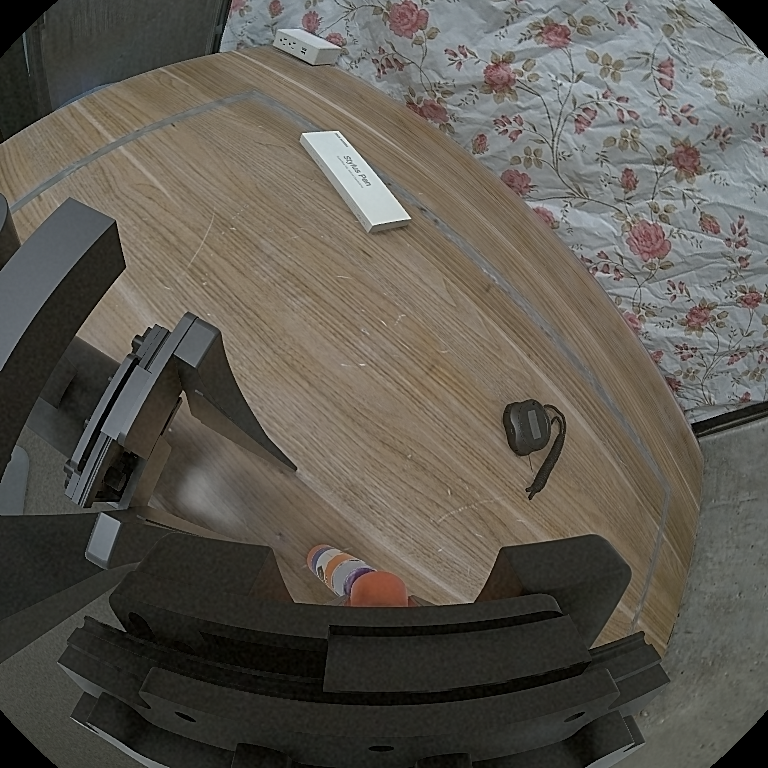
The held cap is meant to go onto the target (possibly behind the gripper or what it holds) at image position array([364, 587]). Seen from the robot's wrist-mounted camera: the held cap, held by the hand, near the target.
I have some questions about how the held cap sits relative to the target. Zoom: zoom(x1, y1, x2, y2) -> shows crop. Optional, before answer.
zoom(320, 510, 440, 630)
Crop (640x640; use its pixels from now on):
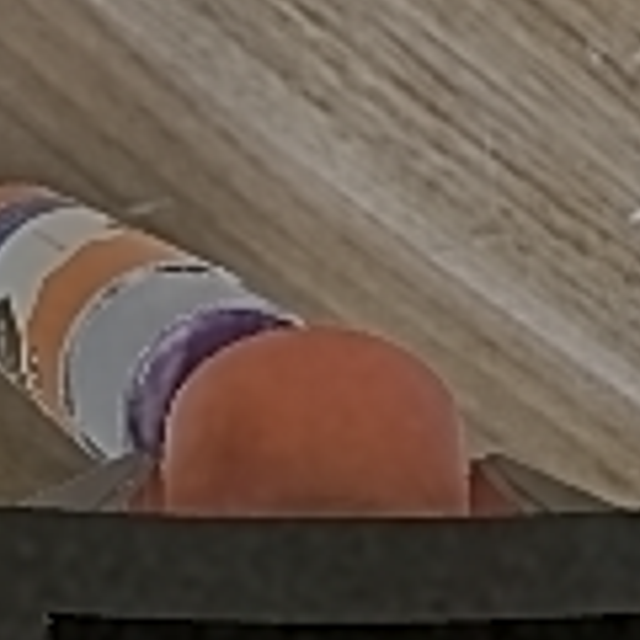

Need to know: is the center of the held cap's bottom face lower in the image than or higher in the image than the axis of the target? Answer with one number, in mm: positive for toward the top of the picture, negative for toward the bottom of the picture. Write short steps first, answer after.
Leading end at (314, 441), target at (236, 412)
Gap along the axis ≈ 21.5 mm
Pushed straight on, it lands at (234, 393)
Its miss has a component of 19.5 px toward the top of the picture
Scale that way ≈ 9.05 px/mm
Offset = 19.5 / 9.05 = 2.2 mm
Final answer: 2.2

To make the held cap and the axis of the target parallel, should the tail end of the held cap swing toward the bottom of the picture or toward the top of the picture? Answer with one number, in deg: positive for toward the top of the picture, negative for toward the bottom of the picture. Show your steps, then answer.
Leading end at (314, 441)
10 mm back along its center line: (314, 506)
If it were straight, that would be at (357, 466)
The difference has a component of 39.7 px toward the bottom of the picture
At about 10.42 px/mm, that's 39.7 / 10.42 = 3.8 mm
Its tail end leans asin(3.8 / 10) = 22° that way, so its leading end points toward the top of the picture
Final answer: 22

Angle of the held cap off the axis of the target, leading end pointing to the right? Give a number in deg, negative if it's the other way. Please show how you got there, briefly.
Leading end at (314, 441)
10 mm back along its center line: (314, 506)
If it were straight, that would be at (357, 466)
The difference has a component of 37.0 px to the left
At about 10.74 px/mm, that's 37.0 / 10.74 = 3.4 mm
Its tail end leans asin(3.4 / 10) = 20° that way, so its leading end points to the right
Final answer: 20
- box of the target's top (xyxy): [119, 300, 347, 522]
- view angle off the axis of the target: 24°
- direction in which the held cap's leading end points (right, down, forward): [-0.02, -0.05, 1.00]
